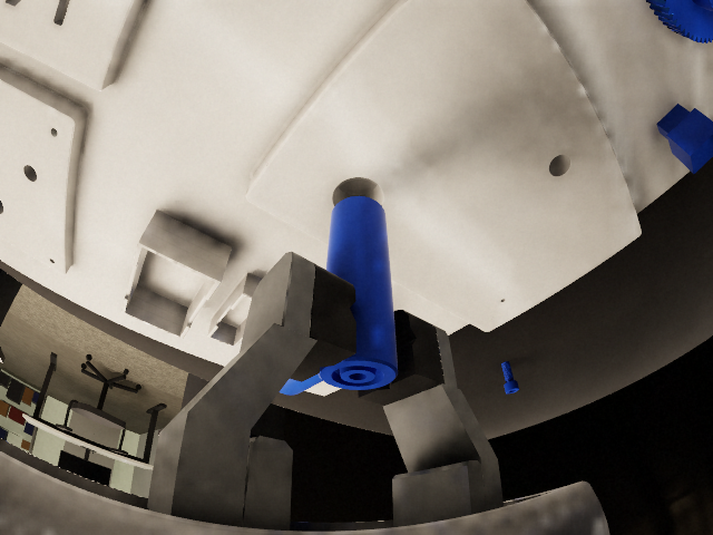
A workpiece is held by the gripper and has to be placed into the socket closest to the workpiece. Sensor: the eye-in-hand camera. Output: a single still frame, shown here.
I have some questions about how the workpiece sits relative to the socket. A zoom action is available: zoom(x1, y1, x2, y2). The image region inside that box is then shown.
zoom(140, 80, 510, 450)
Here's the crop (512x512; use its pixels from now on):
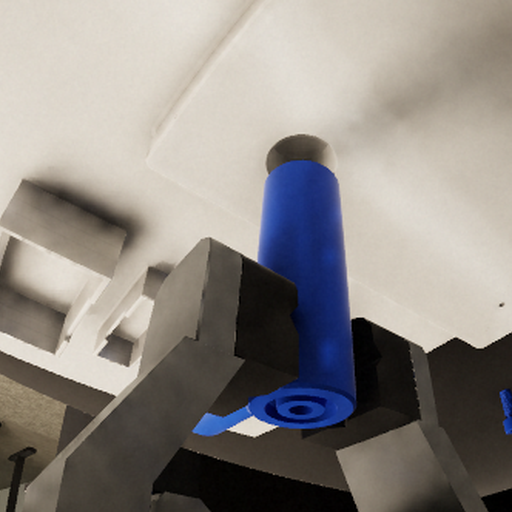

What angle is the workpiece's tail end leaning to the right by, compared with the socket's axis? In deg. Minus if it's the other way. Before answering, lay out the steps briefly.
Leading end at x=301, y=189
30 mm back along its center line: x=301, y=303
If it were straight, that would be at x=307, y=304
The difference has a component of 5.8 px to the left
At about 5.97 px/mm, that's 5.8 / 5.97 = 1.0 mm
Its tail end leans asin(1.0 / 30) = 2° that way, so its leading end points to the right
Final answer: -2

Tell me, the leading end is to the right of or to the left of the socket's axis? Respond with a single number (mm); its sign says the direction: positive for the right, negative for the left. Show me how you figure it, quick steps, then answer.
Leading end at x=301, y=189, socket at x=301, y=164
Gap along the axis ≈ 13.9 mm
Pushed straight in, it lands at x=299, y=152
Its miss has a component of 0.8 px to the left
Scale that way ≈ 4.2 px/mm
Offset = 0.8 / 4.2 = 0.2 mm
Final answer: -0.2

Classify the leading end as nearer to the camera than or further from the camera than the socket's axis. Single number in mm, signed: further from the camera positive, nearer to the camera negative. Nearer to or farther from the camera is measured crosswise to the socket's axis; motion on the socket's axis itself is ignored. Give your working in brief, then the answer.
Leading end at x=301, y=189, socket at x=301, y=164
Gap along the axis ≈ 13.9 mm
Pushed straight in, it lands at x=299, y=152
Its miss has a component of 12.0 px nearer to the camera
Scale that way ≈ 3.39 px/mm
Offset = 12.0 / 3.39 = 3.5 mm
Final answer: -3.5

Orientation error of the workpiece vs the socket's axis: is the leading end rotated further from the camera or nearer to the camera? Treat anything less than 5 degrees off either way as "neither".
neither

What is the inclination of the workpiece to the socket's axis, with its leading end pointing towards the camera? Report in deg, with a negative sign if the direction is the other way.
0

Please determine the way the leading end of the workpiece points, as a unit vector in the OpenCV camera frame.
[0.01, -0.74, 0.67]

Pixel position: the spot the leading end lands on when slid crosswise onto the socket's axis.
x=303, y=201

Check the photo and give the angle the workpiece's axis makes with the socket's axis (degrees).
2

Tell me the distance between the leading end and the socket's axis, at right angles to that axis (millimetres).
3.5
